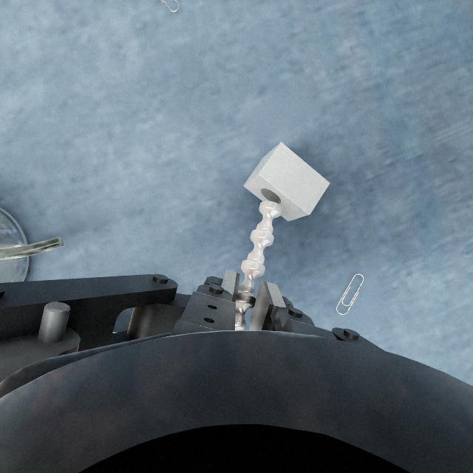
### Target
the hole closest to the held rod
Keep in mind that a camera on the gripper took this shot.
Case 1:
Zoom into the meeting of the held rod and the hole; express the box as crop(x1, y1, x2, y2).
crop(200, 160, 320, 280)
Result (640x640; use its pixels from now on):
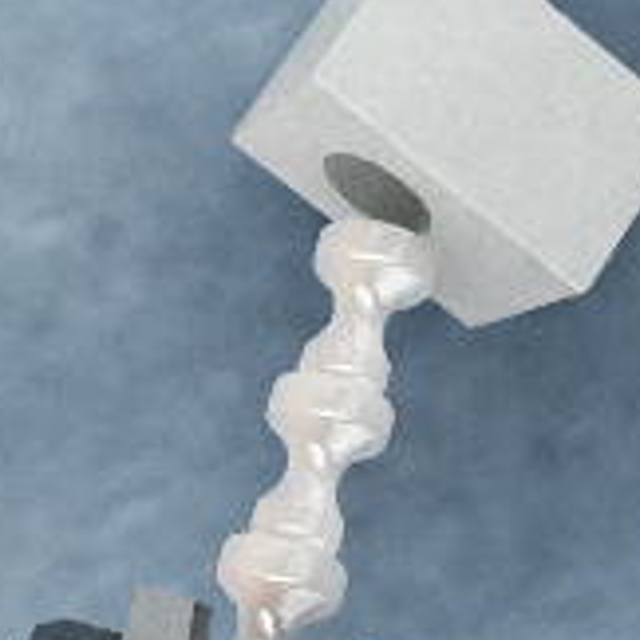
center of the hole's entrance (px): [376, 194]
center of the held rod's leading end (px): [381, 242]
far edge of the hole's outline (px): [363, 214]
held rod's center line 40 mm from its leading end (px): [265, 635]
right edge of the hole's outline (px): [430, 229]
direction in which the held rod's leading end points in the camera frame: [0.29, -0.91, 0.29]
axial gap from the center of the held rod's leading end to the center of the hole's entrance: 3.4 mm
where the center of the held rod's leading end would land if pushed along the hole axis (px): [400, 215]
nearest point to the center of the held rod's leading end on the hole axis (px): [358, 221]

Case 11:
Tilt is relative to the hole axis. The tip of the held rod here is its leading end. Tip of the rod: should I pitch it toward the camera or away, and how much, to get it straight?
Toward, 3°

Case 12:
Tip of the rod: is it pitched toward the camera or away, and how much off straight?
Away, 3°

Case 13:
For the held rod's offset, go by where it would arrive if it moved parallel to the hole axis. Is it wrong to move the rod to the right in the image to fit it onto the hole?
Yes

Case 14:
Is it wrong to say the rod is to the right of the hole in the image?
No

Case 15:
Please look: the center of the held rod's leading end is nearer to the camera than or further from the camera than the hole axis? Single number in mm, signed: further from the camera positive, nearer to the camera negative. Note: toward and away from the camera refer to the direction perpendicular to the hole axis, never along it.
+1.1

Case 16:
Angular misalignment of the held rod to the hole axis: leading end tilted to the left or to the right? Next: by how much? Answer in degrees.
left, 16°

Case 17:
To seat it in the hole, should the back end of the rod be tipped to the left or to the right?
left
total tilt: 17°
